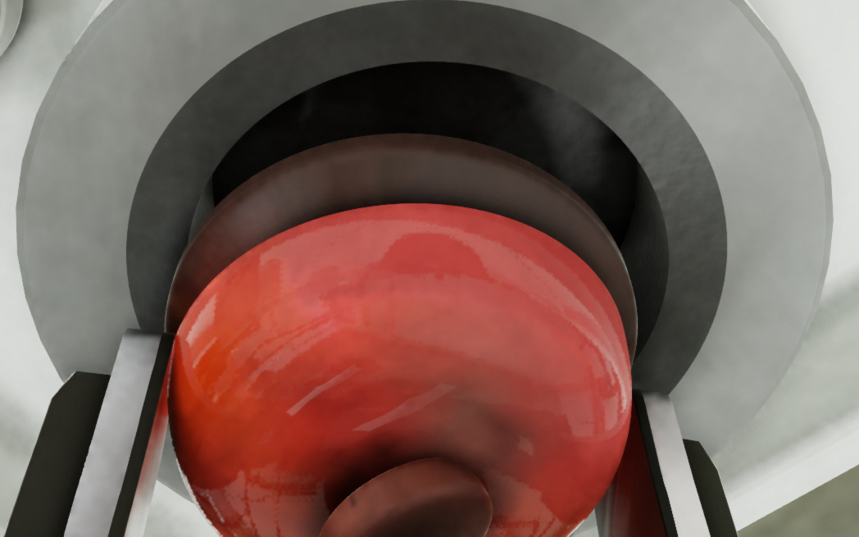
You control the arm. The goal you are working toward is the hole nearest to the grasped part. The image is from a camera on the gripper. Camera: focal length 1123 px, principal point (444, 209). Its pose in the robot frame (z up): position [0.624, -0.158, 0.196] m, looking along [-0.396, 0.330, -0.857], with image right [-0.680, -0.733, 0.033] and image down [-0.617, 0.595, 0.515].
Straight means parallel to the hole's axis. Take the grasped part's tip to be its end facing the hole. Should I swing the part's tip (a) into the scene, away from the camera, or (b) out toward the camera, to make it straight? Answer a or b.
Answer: a
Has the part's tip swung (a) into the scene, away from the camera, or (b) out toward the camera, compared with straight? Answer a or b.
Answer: b
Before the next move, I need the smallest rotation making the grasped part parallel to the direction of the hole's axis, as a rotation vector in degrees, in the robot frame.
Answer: [1, 2, 0]
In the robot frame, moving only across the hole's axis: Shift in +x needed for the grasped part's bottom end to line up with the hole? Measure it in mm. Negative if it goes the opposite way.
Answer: +2.2
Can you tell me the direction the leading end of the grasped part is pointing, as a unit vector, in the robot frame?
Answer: [0.04, -0.02, -1.00]
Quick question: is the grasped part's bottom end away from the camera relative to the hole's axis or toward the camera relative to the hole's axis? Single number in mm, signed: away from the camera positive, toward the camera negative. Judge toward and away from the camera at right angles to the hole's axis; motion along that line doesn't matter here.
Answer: +6.9
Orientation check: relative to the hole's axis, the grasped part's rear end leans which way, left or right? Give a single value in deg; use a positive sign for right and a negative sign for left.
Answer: +0.5
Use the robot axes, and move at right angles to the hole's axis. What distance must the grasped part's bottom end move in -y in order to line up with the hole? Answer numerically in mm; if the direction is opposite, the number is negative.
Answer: +7.8
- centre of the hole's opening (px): (429, 283)
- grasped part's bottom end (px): (403, 333)
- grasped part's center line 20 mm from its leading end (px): (404, 424)
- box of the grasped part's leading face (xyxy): [169, 132, 632, 493]
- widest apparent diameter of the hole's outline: 482 px
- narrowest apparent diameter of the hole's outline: 397 px
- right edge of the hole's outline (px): (667, 278)
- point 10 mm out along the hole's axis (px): (430, 321)
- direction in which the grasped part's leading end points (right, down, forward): [-0.04, -0.55, 0.83]
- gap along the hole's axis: 3.6 mm
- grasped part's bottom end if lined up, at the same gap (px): (429, 296)
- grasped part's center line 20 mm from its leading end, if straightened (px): (403, 419)
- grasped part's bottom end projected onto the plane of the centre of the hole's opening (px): (403, 319)
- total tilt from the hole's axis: 2.5°
